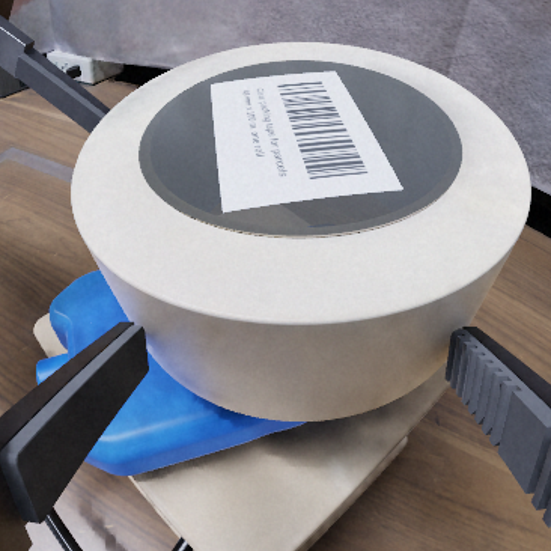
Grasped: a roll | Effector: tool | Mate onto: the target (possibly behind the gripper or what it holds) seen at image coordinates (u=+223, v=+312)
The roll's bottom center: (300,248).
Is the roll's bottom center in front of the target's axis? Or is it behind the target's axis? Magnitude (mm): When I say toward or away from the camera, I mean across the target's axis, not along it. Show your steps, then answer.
Bottom at (300,248), target at (223,312)
Gap along the axis ≈ 27.3 mm
Pushed straight on, it lands at (292,302)
Its miss has a component of 13.8 px away from the viewer
Scale that way ≈ 2.08 px/mm
Offset = 13.8 / 2.08 = 6.6 mm
=> 6.6 mm behind

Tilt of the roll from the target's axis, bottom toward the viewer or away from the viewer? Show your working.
If it were straight, the roll would be seen about 48° from end-on
It's seen about 42° from end-on
Its upper end leans 48 - 42 = 6° toward the viewer, so its bottom points away from the viewer
=> away

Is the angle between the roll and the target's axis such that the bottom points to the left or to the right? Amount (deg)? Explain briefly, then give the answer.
Bottom at (300,248)
30 mm back along its center line: (300,177)
If it were straight, that would be at (313,172)
The difference has a component of 13.2 px to the left
At about 3.56 px/mm, that's 13.2 / 3.56 = 3.7 mm
Its upper end leans asin(3.7 / 30) = 7° that way, so its bottom points to the right
=> 7° right

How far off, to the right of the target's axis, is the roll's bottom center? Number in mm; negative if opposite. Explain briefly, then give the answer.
Bottom at (300,248), target at (223,312)
Gap along the axis ≈ 27.3 mm
Pushed straight on, it lands at (292,302)
Its miss has a component of 68.2 px to the right
Scale that way ≈ 2.71 px/mm
Offset = 68.2 / 2.71 = 25.2 mm
=> 25.2
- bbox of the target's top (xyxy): [51, 220, 423, 457]
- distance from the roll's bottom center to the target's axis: 26.1 mm
